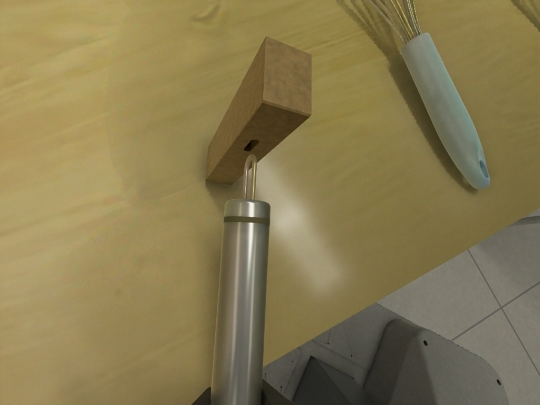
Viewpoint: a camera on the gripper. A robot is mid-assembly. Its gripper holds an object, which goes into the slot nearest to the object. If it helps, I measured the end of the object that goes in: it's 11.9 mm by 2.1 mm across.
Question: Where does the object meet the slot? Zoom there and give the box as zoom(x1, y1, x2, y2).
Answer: zoom(210, 110, 340, 240)
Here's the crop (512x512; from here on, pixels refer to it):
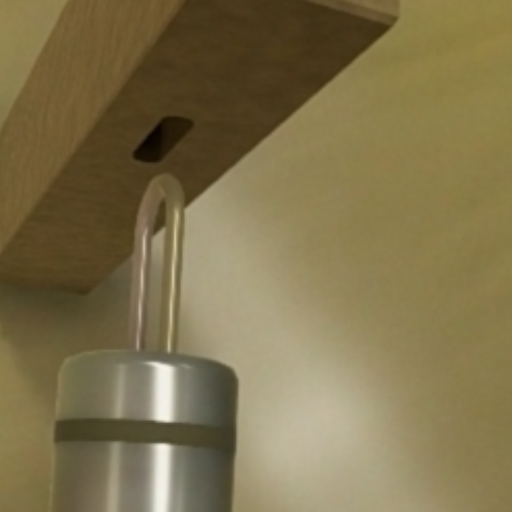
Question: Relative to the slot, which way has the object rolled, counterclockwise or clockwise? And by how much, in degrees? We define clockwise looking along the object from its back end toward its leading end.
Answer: clockwise, 0.8°
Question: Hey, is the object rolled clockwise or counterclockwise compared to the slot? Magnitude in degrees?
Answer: clockwise, 0.8°
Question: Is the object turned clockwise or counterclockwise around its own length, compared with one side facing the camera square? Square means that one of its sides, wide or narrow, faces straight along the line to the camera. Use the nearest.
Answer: clockwise
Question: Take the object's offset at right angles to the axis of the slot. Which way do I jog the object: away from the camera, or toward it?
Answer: away
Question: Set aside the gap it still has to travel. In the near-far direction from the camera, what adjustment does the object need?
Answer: Move it farther from the camera.
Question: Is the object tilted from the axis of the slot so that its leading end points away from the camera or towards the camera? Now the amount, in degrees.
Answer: towards, 4.5°
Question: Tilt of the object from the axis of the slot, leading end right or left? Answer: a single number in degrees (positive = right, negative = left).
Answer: 0.4
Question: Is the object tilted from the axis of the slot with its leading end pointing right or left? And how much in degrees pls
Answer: right, 0.4°
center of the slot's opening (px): [161, 140]
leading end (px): [161, 175]
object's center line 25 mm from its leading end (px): [147, 403]
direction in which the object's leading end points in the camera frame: [0.05, -0.99, 0.14]
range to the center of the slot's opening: 12.0 cm
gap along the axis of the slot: 6.2 mm
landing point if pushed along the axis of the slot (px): [164, 123]
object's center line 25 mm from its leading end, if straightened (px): [149, 400]
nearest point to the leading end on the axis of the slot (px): [158, 191]
